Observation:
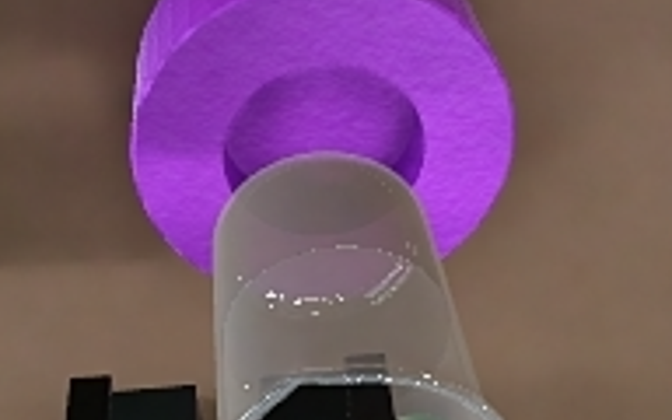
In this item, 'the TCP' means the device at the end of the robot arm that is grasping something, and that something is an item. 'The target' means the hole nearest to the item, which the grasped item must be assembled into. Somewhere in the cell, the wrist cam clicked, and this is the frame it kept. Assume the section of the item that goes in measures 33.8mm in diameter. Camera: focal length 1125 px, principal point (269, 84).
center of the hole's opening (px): (324, 154)
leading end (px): (319, 231)
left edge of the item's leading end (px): (219, 248)
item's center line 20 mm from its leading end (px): (333, 318)
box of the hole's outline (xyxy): [222, 64, 425, 235]
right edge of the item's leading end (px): (419, 214)
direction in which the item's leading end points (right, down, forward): [-0.06, -0.50, 0.86]
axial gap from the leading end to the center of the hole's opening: 18 mm
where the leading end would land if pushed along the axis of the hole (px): (309, 168)
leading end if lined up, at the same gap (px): (336, 216)
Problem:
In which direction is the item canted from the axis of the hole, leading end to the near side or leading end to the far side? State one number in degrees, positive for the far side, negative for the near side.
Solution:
-0.4
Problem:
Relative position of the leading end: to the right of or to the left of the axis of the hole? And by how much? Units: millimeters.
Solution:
3 mm left
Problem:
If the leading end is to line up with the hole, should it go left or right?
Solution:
right
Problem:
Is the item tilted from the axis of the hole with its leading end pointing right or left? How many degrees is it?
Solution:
0.1 deg left
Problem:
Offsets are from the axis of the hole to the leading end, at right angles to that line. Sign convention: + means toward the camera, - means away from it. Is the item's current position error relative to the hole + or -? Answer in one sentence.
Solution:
The error is -.
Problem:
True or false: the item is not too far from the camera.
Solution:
False
